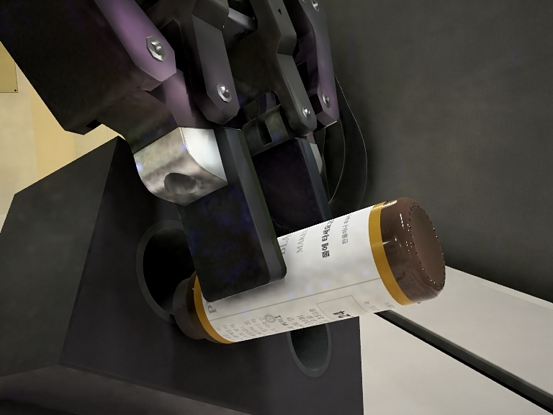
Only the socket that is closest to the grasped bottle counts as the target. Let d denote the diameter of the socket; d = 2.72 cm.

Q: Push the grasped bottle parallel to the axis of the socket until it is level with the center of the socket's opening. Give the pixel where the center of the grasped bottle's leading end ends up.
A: (188, 309)
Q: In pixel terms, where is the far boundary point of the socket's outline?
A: (208, 264)
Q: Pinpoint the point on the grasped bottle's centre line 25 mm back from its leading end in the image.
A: (261, 289)
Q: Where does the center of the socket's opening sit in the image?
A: (178, 271)
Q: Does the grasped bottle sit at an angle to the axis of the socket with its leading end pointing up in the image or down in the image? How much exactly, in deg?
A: 1 degree down
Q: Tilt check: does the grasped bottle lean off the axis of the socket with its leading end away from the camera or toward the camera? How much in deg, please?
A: 1 degree toward
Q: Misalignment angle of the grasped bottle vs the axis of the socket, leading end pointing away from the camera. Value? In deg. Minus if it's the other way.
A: -1
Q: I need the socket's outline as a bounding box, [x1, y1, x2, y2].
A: [142, 227, 210, 316]
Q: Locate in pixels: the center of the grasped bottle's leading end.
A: (195, 308)
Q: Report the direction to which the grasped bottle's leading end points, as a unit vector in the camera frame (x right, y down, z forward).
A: [-0.80, 0.30, 0.52]
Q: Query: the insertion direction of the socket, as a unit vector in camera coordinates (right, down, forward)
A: [-0.80, 0.28, 0.53]
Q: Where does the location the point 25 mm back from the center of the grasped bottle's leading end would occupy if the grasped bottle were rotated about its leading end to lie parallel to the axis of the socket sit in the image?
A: (261, 291)
